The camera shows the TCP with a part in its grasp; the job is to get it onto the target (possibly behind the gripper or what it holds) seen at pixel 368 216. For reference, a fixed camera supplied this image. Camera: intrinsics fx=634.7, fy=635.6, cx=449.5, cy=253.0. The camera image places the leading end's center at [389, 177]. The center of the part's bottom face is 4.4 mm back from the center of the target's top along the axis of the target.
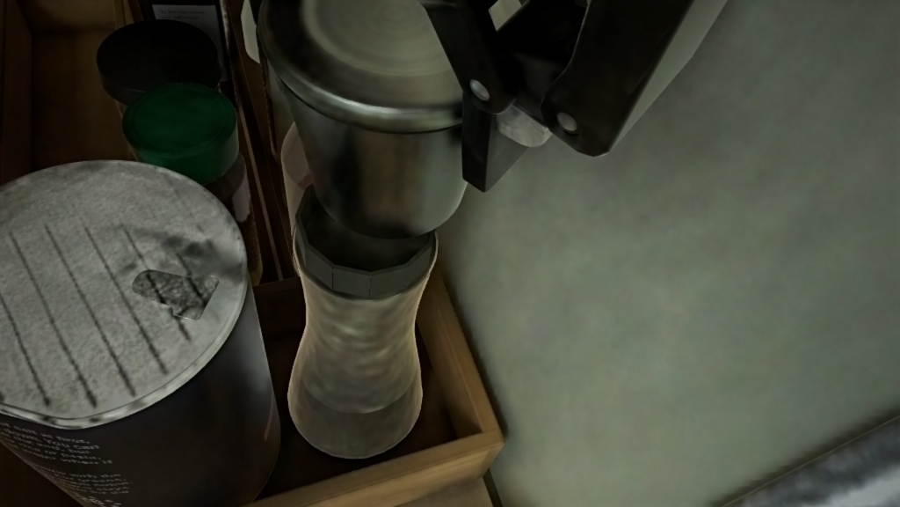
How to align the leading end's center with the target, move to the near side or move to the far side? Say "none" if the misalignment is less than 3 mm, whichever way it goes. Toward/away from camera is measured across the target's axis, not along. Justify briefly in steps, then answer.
Leading end at [389, 177], target at [368, 216]
Gap along the axis ≈ 4.4 mm
Pushed straight on, it lands at [388, 186]
Its miss has a component of 31.5 px to the far side
Scale that way ≈ 2.45 px/mm
Offset = 31.5 / 2.45 = 12.9 mm
Answer: near side
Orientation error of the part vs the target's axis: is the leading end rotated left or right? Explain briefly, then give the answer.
Leading end at [389, 177]
50 mm back along its center line: [396, 49]
If it were straight, that would be at [403, 46]
The difference has a component of 6.5 px left
At about 3.98 px/mm, that's 6.5 / 3.98 = 1.6 mm
Its back end leans asin(1.6 / 50) = 2° that way, so its leading end points right
Answer: right
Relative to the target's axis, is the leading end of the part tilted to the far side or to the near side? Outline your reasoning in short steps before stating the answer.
If it were straight, the part would be seen about 42° from end-on
It's seen about 40° from end-on
Its back end leans 42 - 40 = 2° to the near side, so its leading end points to the far side
Answer: far side
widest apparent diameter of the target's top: 142 px
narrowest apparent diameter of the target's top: 110 px
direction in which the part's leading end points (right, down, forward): [-0.11, 0.54, 0.83]
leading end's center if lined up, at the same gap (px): [368, 207]
